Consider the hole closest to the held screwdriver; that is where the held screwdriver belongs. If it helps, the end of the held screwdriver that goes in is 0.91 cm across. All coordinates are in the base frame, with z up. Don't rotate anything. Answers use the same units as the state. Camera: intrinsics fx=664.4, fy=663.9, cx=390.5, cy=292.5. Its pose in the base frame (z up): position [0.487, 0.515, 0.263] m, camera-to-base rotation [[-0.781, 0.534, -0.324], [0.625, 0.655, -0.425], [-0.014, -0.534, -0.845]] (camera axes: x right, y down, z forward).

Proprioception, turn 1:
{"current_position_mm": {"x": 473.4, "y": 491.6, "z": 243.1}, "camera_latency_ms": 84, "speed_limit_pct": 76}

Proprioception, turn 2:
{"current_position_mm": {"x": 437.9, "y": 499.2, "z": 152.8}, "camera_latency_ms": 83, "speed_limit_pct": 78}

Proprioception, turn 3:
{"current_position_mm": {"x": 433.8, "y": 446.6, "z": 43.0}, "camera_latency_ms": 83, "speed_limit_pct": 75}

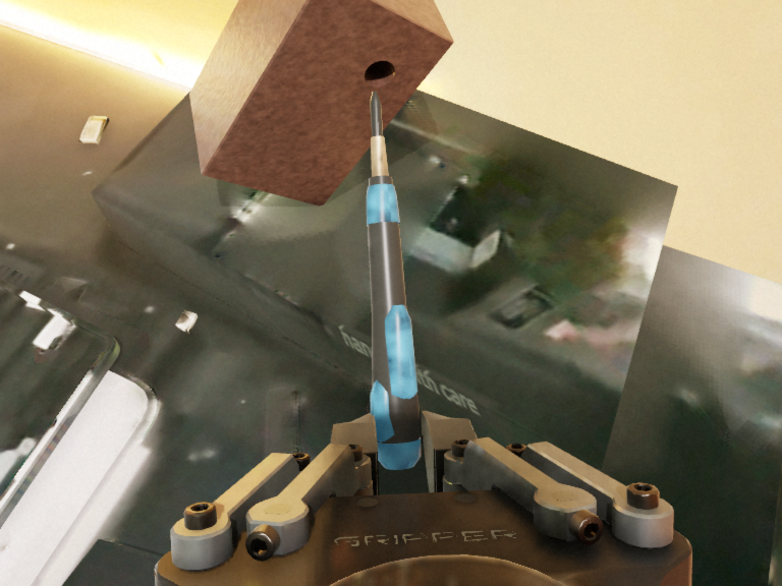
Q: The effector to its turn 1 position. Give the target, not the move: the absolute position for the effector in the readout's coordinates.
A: {"x": 473.4, "y": 491.6, "z": 243.1}

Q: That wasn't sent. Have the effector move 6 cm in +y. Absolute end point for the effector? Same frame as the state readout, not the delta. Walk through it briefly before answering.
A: Now at {"x": 433.8, "y": 446.6, "z": 43.0}
Move by {"x": 0.0, "y": 60.0, "z": 0.0}
x: 433.8 + 0.0 = 433.8
y: 446.6 + 60.0 = 506.6
z: 43.0 + 0.0 = 43.0
So: {"x": 433.8, "y": 506.6, "z": 43.0}

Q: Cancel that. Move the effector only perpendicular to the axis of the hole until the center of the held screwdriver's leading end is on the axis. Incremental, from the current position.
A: {"x": -5.3, "y": 2.4, "z": -6.5}
